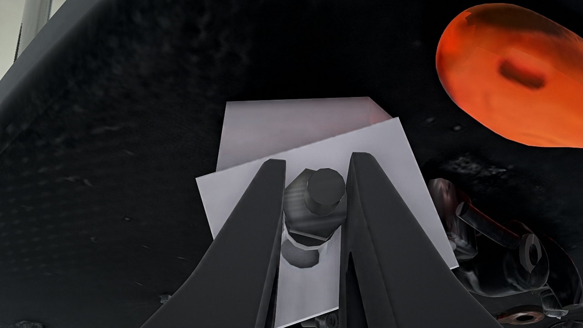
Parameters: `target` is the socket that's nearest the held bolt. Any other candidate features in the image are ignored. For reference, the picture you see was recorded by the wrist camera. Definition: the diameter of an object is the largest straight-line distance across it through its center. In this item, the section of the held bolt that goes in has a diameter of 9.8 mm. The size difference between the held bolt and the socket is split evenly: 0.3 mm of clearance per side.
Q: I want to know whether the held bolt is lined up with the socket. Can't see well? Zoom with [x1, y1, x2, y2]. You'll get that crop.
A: [230, 180, 350, 300]
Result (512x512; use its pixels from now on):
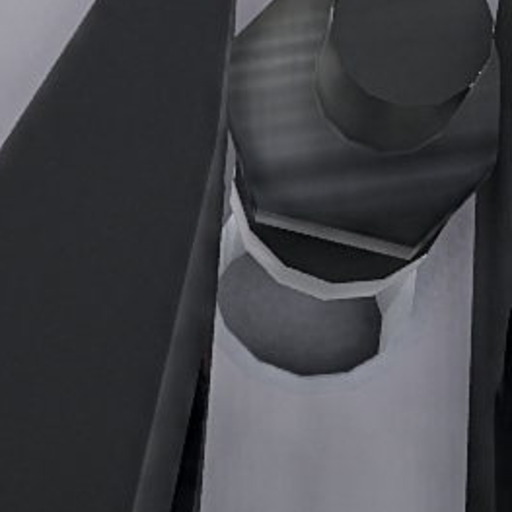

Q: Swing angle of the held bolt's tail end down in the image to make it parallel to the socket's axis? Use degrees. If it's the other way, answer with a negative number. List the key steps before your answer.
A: Leading end at (336, 196)
30 mm back along its center line: (401, 44)
If it were straight, that would be at (398, 33)
The difference has a component of 11.2 px down in the image
At about 28.68 px/mm, that's 11.2 / 28.68 = 0.4 mm
Its tail end leans asin(0.4 / 30) = 1° that way, so its leading end points up in the image
So: -1

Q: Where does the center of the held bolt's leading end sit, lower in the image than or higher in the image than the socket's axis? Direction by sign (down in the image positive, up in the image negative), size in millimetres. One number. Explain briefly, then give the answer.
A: Leading end at (336, 196), socket at (314, 273)
Gap along the axis ≈ 12.3 mm
Pushed straight in, it lands at (319, 241)
Its miss has a component of 32.3 px up in the image
Scale that way ≈ 19.76 px/mm
Offset = 32.3 / 19.76 = 1.6 mm
So: -1.6

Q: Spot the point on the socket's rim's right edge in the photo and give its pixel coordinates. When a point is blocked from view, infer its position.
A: (417, 274)

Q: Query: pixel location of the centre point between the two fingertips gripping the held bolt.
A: (363, 11)

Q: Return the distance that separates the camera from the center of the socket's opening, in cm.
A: 12.3 cm

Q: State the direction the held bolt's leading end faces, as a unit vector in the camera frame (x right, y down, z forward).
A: [-0.04, 0.28, 0.96]

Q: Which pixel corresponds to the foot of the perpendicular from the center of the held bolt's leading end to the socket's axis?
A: (330, 231)
